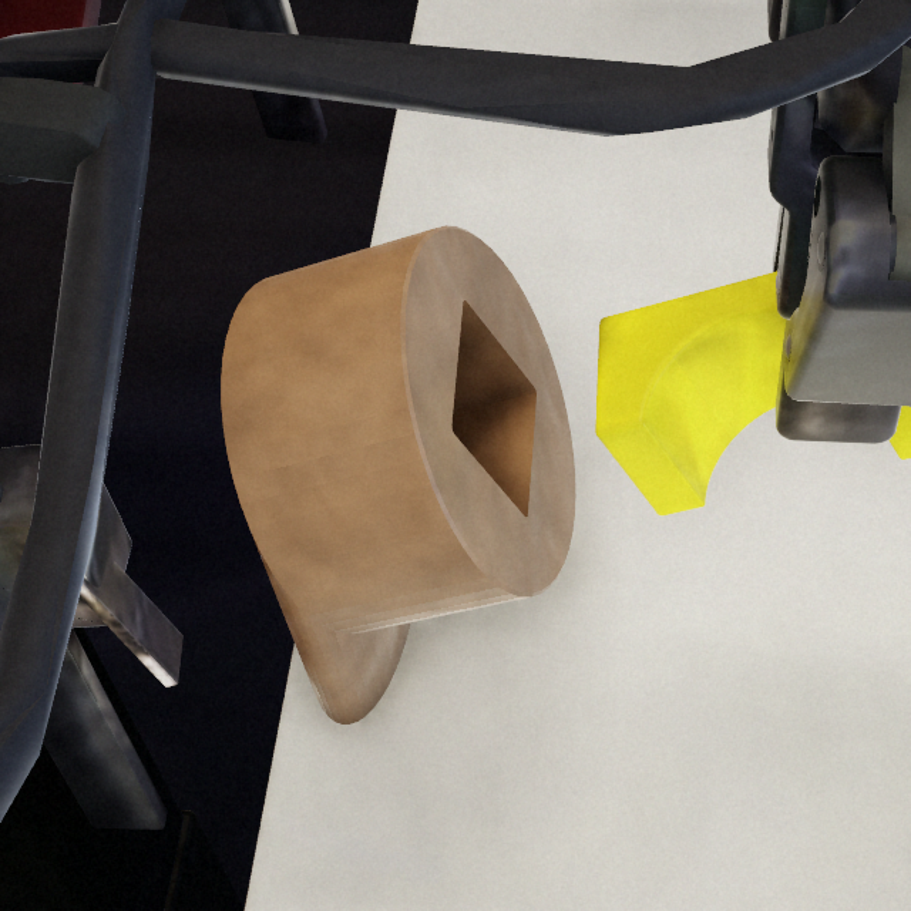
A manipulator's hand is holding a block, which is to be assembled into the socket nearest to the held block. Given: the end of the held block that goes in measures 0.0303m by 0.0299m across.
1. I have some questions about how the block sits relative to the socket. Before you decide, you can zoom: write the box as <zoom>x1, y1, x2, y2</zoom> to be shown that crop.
<zoom>350, 170, 870, 690</zoom>
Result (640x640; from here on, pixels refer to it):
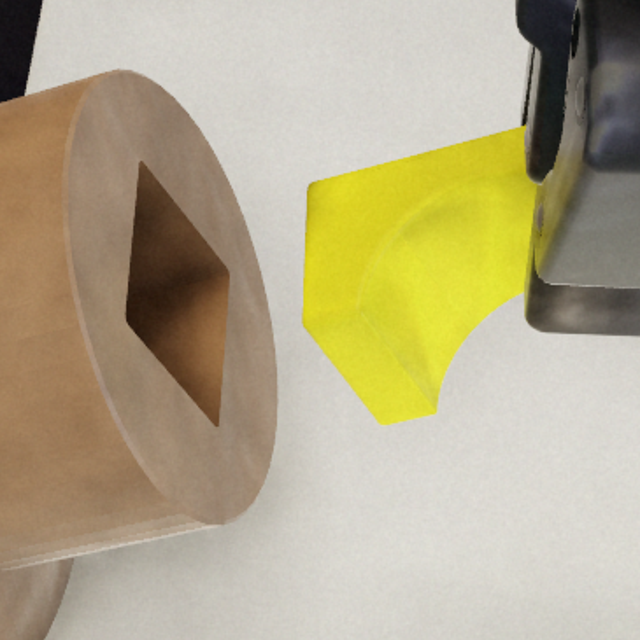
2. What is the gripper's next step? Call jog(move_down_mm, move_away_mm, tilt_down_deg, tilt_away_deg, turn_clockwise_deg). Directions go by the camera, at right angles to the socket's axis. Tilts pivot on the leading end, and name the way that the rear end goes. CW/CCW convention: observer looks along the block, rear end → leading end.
jog(-8.0, -8.5, 1, 0, -1)
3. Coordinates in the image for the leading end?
x=341, y=305
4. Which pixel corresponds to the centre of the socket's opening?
x=179, y=294
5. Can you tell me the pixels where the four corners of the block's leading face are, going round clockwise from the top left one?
x=304, y=180, x=381, y=286, x=378, y=430, x=298, y=327
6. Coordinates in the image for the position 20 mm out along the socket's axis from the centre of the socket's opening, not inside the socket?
x=292, y=266
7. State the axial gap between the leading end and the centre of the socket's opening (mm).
23.3 mm
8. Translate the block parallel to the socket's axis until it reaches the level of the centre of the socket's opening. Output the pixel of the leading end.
x=211, y=337
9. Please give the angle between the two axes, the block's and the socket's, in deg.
1.2°
